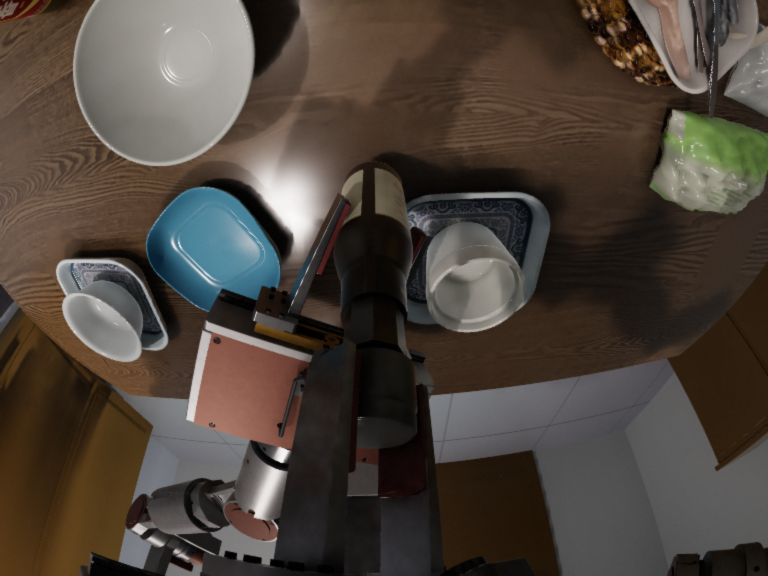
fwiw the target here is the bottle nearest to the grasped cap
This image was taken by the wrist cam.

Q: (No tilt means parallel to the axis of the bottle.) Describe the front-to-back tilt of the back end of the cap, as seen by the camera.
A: Leaning away from the camera

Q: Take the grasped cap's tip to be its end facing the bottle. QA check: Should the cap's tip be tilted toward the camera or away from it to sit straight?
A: The tip should be tilted 3° away from the camera.

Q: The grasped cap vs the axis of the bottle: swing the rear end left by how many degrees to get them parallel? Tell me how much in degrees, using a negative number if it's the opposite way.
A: -2

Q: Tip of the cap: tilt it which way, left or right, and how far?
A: 2° to the left
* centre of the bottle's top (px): (374, 360)
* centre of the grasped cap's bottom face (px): (374, 371)
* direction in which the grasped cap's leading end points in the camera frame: [0.00, -0.70, 0.71]

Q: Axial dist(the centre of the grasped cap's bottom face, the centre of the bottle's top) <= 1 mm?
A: no
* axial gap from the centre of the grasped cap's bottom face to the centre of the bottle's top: 5.3 mm
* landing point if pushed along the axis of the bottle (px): (374, 360)
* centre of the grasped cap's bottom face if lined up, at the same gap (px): (375, 371)
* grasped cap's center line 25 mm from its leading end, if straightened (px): (375, 429)
